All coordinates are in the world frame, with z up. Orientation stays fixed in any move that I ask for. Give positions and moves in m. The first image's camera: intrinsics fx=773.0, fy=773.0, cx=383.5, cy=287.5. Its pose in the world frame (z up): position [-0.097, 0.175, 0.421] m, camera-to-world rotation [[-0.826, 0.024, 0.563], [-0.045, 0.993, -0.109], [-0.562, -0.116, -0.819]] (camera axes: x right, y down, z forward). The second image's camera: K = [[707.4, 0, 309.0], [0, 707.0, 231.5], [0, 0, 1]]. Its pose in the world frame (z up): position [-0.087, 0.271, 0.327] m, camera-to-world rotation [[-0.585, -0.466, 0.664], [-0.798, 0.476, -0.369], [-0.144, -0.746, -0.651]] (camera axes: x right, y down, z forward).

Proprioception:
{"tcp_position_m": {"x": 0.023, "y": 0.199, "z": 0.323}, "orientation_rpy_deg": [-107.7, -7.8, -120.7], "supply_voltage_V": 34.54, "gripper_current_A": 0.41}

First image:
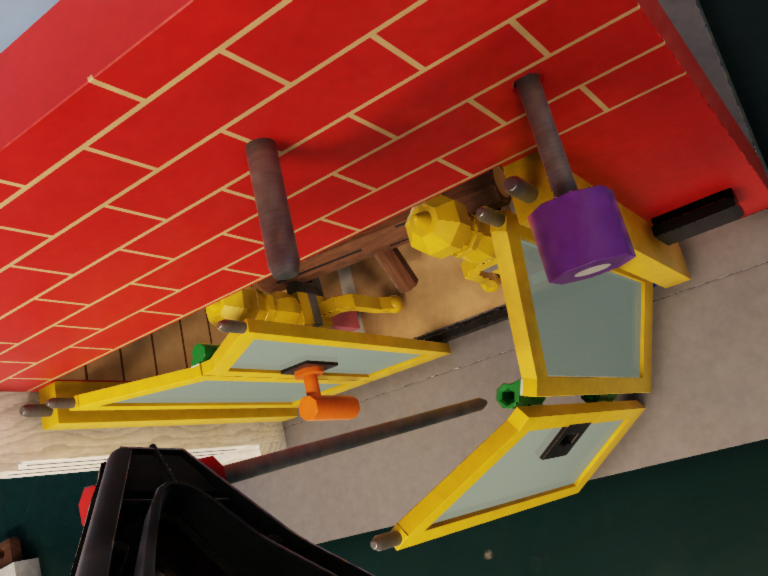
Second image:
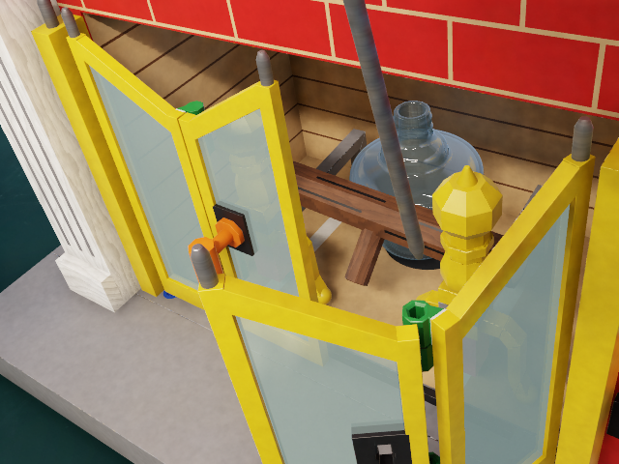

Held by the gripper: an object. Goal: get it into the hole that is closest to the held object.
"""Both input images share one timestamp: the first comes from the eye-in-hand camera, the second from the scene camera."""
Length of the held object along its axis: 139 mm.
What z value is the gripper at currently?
0.323

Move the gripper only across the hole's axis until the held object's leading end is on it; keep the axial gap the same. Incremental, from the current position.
{"x": 0.004, "y": -0.002, "z": 0.000}
